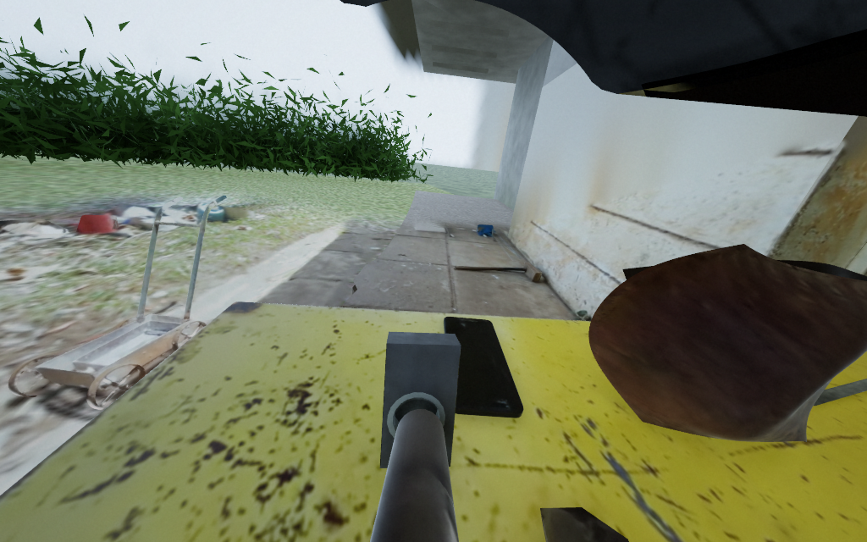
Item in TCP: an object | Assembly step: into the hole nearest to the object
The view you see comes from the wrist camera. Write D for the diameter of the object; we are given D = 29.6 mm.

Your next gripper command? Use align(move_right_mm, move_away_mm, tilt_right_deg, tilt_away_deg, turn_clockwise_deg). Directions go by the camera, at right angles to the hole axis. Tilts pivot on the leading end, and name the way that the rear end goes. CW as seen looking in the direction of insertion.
align(-1.7, -5.4, 3, 14, 0)
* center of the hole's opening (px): (416, 419)
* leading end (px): (420, 434)
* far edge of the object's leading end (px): (421, 460)
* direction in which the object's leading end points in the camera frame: [-0.03, 0.13, 0.99]
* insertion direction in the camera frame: [-0.10, -0.11, 0.99]
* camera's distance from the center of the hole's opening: 19.3 cm
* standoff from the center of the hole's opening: 6.4 mm
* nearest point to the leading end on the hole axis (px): (416, 426)
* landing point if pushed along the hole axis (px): (419, 426)
